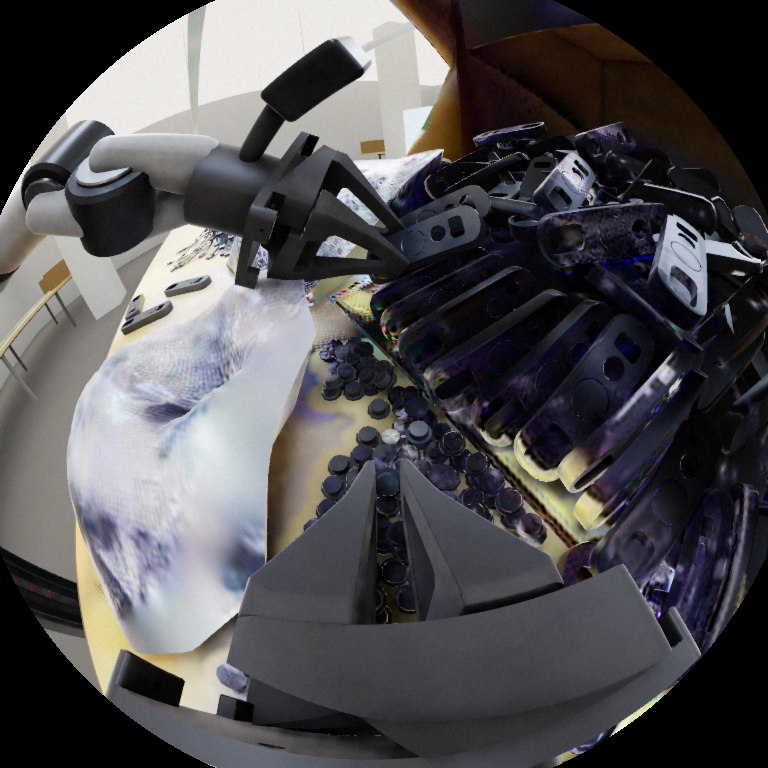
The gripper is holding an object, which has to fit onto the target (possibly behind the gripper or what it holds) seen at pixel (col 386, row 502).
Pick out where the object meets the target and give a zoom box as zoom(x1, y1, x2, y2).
zoom(330, 430, 430, 530)
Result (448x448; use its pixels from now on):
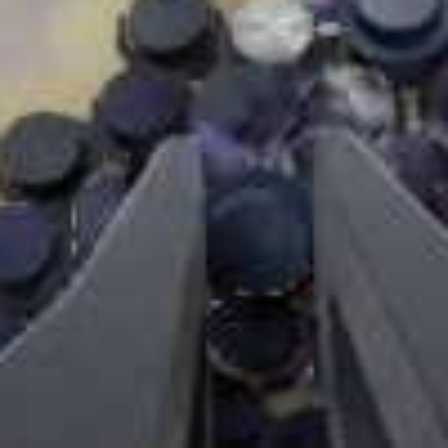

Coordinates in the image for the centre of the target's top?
(254, 324)

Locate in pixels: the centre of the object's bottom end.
(257, 235)

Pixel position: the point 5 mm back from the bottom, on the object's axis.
(260, 247)

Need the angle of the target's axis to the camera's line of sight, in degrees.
20.0

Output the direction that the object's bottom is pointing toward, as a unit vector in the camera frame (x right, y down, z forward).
[-0.03, 0.12, 0.99]

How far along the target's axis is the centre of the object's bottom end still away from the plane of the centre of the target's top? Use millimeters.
6.5 mm

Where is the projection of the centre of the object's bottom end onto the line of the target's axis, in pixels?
(248, 301)

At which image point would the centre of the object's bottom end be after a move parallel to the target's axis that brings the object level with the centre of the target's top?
(262, 261)

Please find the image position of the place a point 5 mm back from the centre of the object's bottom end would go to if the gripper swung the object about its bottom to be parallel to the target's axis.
(253, 214)

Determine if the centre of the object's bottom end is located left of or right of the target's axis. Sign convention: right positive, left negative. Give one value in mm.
2.1

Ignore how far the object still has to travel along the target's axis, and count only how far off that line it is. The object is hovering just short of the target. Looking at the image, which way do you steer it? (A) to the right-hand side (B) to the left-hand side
B

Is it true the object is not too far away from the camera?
No

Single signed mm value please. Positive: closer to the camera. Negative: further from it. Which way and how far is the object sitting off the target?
-6.5

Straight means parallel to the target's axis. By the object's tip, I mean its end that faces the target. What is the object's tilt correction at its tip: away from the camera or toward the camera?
The tip needs 36.8° toward the camera.

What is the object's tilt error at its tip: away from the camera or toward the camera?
The tip is off by 36.8° away from the camera.
